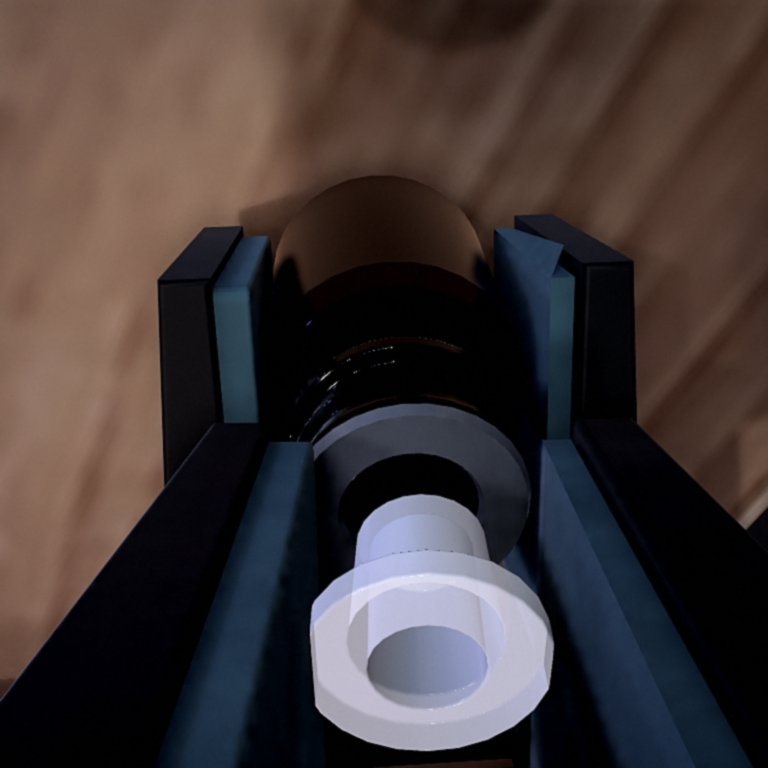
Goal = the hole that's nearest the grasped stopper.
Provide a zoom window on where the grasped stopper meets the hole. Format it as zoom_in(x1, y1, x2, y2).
zoom_in(230, 360, 530, 660)
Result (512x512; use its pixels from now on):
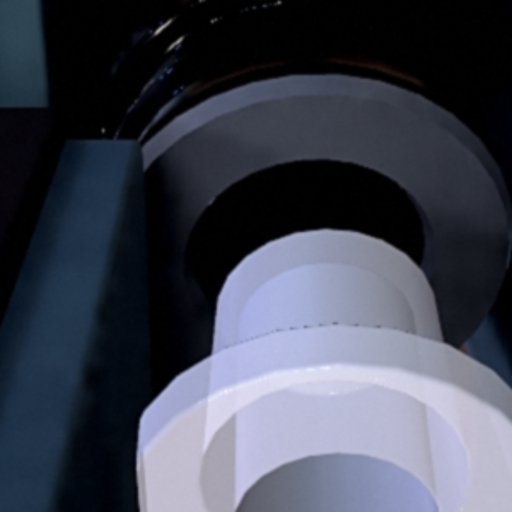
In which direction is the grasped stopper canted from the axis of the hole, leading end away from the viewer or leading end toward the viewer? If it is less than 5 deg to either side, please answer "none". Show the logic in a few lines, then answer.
If it were straight, the grasped stopper would be seen about 41° from end-on
It's seen about 42° from end-on
Its tail end leans 42 - 41 = 1° away from the viewer, so its leading end points toward the viewer
Answer: none
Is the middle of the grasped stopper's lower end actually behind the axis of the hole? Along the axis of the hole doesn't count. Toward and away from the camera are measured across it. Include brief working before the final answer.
Leading end at (325, 314), hole at (310, 262)
Gap along the axis ≈ 1.7 mm
Pushed straight in, it lands at (322, 290)
Its miss has a component of 29.5 px away from the viewer
Scale that way ≈ 16.87 px/mm
Offset = 29.5 / 16.87 = 1.7 mm
Answer: yes
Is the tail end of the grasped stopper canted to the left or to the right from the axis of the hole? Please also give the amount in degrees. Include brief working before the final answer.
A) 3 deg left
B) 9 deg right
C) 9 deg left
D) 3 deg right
Leading end at (325, 314)
10 mm back along its center line: (334, 481)
If it were straight, that would be at (349, 479)
The difference has a component of 14.9 px to the left
At about 24.96 px/mm, that's 14.9 / 24.96 = 0.6 mm
Its tail end leans asin(0.6 / 10) = 3° that way, so its leading end points to the right
Answer: A
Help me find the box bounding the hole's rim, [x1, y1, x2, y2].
[190, 166, 428, 351]
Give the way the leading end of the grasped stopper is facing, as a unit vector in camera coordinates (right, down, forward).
[0.00, -0.52, 0.85]
